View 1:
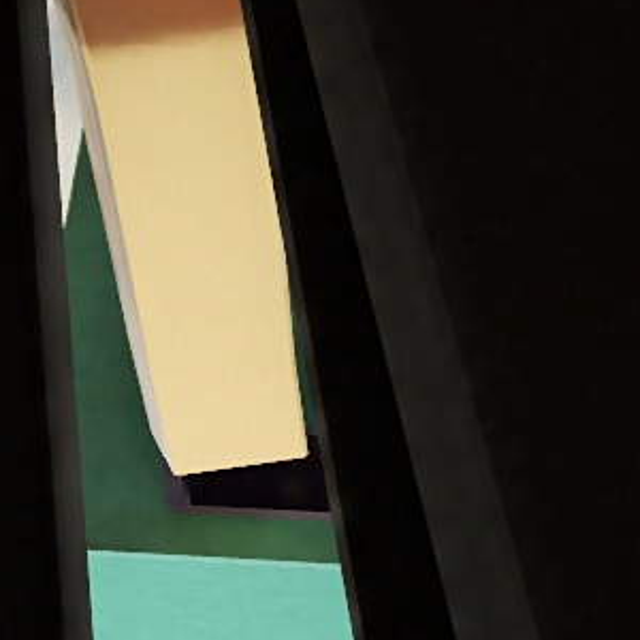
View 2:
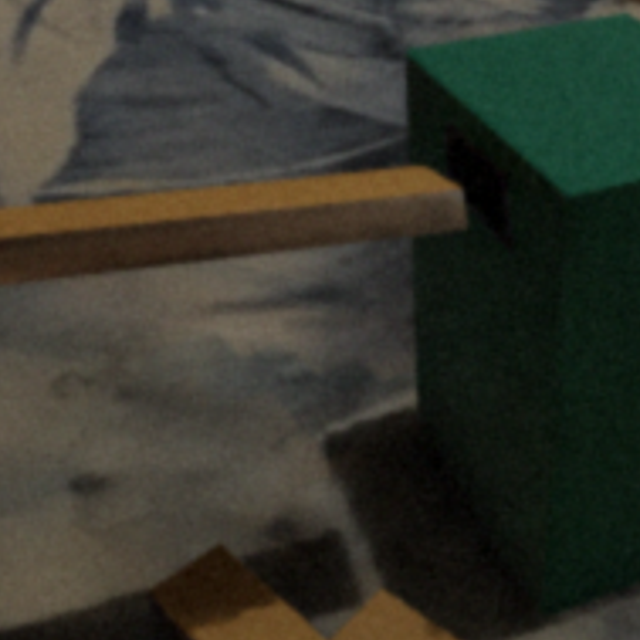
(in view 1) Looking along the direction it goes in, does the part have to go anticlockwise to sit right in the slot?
No
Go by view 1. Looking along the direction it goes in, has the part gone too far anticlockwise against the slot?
Yes
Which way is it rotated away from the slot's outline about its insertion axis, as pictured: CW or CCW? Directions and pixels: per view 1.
CCW
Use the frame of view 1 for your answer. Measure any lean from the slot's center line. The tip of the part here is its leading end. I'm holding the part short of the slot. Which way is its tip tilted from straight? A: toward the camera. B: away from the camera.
B
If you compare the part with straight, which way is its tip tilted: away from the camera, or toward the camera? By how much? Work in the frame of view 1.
Away from the camera, 5.7 degrees
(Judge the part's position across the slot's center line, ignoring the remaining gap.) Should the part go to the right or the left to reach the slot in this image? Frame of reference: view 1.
The right
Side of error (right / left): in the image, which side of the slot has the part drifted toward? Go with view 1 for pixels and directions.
Left
